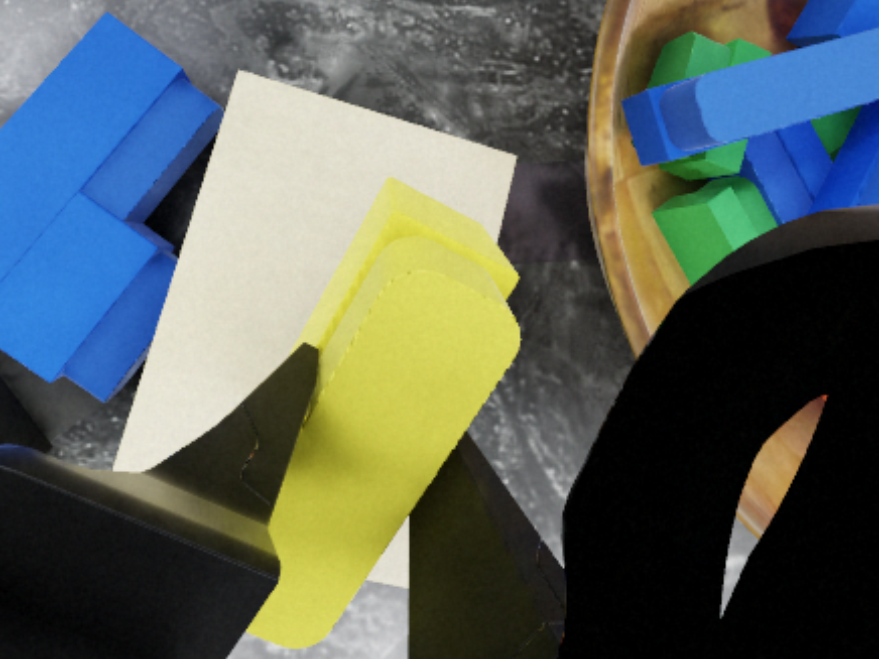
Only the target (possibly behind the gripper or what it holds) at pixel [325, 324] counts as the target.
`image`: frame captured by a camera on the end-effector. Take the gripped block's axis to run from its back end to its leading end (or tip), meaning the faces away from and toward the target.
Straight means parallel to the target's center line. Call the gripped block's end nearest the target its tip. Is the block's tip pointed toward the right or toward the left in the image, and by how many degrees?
Toward the right, 9°

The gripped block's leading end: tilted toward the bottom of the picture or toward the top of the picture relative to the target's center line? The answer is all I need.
up

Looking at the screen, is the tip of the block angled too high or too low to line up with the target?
Too high

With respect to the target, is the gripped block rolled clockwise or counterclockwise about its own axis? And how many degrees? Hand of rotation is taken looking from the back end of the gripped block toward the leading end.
12° clockwise

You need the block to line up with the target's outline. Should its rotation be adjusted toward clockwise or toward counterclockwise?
It should be adjusted toward counterclockwise.
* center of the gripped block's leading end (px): (359, 334)
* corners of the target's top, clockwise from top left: (237, 67), (519, 154), (417, 591), (92, 527)
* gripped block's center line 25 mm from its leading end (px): (356, 382)
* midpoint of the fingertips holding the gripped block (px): (362, 392)
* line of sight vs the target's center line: 10°

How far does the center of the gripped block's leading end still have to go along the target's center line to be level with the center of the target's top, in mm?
Unclear from nearly end-on: probably 17 to 37 mm. A look from the side would help.
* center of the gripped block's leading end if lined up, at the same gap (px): (331, 338)
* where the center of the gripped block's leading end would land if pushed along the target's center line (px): (348, 320)
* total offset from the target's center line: 8.4 mm
